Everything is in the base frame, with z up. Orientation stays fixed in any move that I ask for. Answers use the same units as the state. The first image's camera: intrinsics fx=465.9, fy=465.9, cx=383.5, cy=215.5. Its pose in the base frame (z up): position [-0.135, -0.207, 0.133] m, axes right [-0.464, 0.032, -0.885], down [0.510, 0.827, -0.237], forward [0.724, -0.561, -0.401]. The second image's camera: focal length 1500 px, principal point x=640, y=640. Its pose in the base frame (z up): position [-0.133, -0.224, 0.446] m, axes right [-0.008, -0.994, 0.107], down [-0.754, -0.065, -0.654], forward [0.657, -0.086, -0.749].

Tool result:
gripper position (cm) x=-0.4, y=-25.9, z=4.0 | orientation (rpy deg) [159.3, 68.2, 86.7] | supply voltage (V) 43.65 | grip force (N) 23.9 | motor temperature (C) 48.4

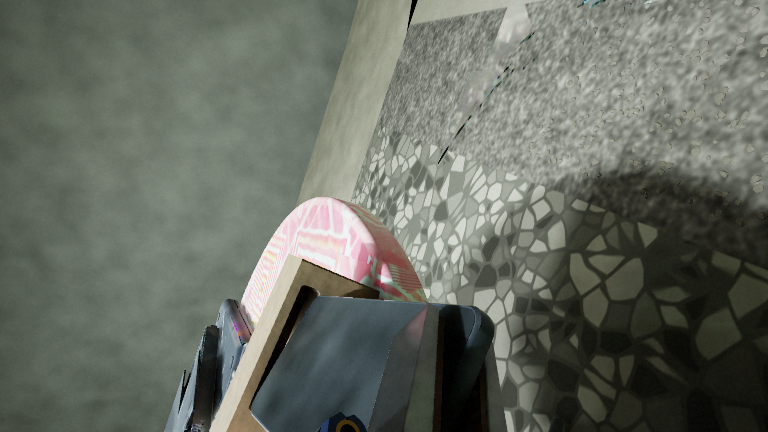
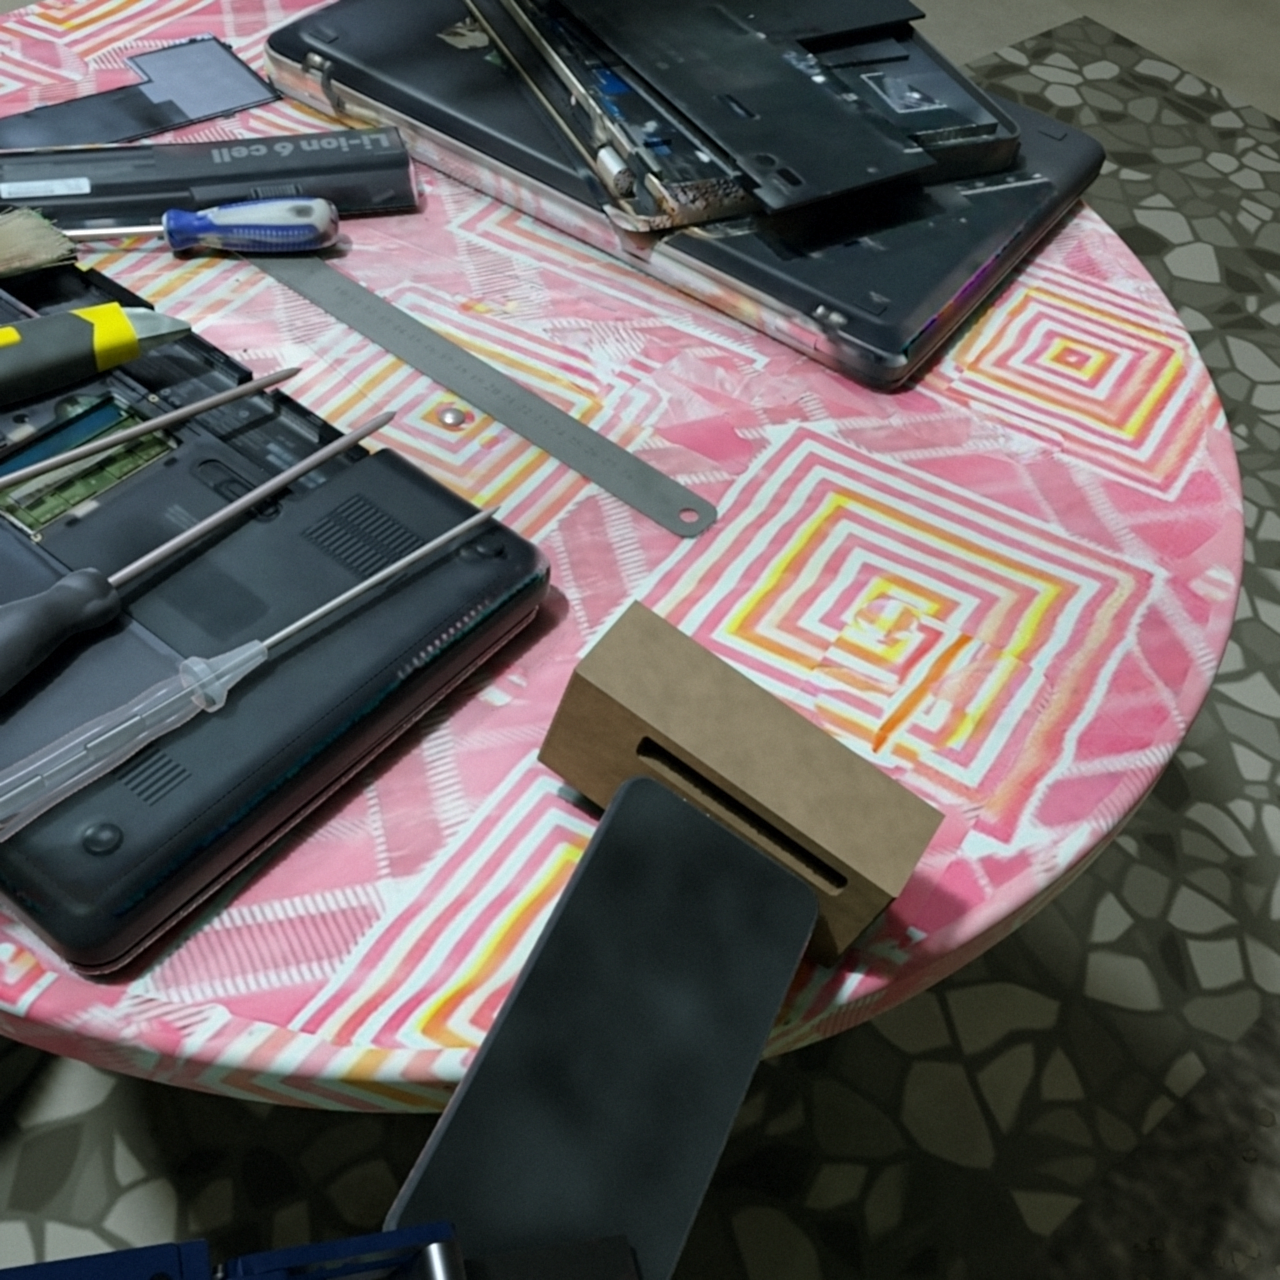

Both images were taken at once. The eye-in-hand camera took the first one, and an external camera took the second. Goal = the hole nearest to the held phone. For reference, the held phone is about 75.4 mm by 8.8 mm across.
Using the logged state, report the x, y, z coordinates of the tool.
x=-0.4, y=-25.9, z=4.0

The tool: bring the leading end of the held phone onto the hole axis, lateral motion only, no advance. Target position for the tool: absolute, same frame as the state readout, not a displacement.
x=-0.4, y=-25.9, z=4.0
